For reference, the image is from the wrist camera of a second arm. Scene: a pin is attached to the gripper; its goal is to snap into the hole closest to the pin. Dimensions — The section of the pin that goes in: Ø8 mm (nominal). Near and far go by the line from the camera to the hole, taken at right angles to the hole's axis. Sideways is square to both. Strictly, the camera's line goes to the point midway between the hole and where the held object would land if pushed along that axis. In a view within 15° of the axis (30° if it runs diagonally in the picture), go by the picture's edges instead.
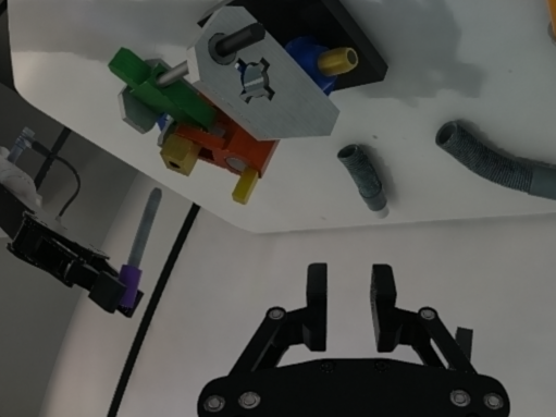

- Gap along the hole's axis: 22 mm
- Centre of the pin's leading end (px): [158, 188]
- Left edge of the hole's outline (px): [168, 162]
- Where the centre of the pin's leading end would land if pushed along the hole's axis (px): [173, 160]
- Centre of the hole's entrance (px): [174, 165]
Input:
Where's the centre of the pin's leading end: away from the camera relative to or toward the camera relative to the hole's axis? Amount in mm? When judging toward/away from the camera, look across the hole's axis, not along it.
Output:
Hard to tell from this view: somewhere between 18 mm toward and 7 mm toward. I'd look again from closer, or from another side.
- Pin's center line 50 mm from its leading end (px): [133, 264]
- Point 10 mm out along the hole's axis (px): [167, 178]
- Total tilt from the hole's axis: 7.3°
